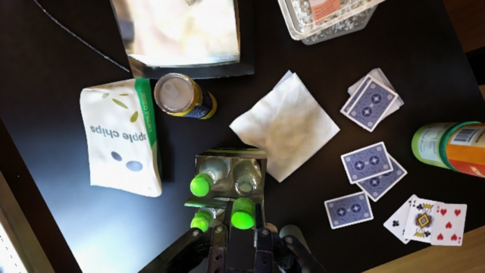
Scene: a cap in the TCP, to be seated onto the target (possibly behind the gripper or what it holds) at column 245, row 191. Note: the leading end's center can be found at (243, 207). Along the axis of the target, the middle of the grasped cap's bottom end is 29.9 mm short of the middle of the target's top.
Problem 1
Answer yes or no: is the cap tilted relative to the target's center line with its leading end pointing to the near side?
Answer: Yes

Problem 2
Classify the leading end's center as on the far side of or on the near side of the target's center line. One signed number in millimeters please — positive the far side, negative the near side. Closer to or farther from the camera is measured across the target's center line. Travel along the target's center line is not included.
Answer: +5.9

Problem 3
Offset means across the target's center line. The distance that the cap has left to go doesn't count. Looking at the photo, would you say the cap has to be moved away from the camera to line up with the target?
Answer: No

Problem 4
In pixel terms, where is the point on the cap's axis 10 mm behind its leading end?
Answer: (243, 214)

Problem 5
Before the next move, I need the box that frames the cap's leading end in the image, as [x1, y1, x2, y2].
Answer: [231, 197, 255, 216]

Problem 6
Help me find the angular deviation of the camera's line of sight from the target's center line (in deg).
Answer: 21

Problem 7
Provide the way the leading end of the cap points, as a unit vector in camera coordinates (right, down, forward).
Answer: [0.04, -0.33, 0.94]

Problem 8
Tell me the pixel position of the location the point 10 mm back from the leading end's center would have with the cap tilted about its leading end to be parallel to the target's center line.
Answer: (243, 211)

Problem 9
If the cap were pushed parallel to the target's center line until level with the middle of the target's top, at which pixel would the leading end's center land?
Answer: (244, 196)

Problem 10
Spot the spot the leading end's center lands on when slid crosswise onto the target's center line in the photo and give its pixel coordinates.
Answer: (243, 201)
